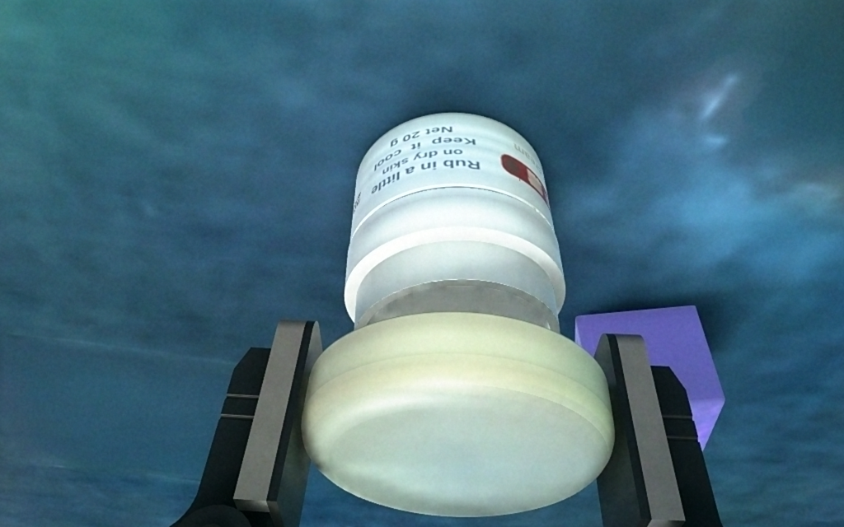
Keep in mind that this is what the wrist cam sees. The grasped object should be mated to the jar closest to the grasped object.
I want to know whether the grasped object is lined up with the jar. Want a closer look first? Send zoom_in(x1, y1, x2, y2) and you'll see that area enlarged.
zoom_in(220, 37, 710, 527)
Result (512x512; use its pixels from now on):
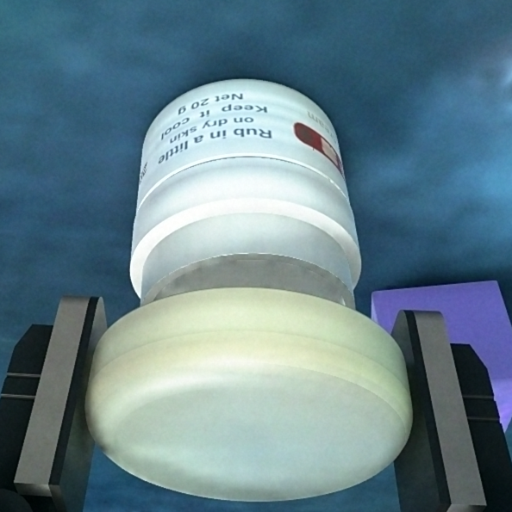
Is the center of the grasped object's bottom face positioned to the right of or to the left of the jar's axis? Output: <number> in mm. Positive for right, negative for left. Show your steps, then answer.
Leading end at (247, 375), jar at (247, 319)
Gap along the axis ≈ 18.0 mm
Pushed straight on, it lands at (243, 293)
Its miss has a component of 2.0 px left
Scale that way ≈ 5.01 px/mm
Offset = 2.0 / 5.01 = 0.4 mm
=> -0.4
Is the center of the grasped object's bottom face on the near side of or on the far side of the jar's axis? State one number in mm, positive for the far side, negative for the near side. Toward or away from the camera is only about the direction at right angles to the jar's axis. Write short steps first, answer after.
Leading end at (247, 375), jar at (247, 319)
Gap along the axis ≈ 18.0 mm
Pushed straight on, it lands at (243, 293)
Its miss has a component of 26.4 px to the near side
Scale that way ≈ 2.8 px/mm
Offset = 26.4 / 2.8 = 9.4 mm
=> -9.4
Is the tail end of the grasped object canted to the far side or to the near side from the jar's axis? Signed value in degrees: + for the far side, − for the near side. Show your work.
Leading end at (247, 375)
10 mm back along its center line: (246, 427)
If it were straight, that would be at (249, 428)
The difference has a component of 0.3 px to the near side
At about 2.53 px/mm, that's 0.3 / 2.53 = 0.1 mm
Its tail end leans asin(0.1 / 10) = 1° that way, so its leading end points to the far side
=> -1
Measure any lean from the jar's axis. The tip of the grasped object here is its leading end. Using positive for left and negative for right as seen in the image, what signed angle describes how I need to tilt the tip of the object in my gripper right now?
3°
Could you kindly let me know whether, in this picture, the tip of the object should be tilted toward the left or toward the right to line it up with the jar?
The tip should be tilted toward the left.
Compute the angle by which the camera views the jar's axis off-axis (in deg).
57°
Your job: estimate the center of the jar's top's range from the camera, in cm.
14.9 cm
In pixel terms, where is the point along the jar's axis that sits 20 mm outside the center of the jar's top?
(251, 409)
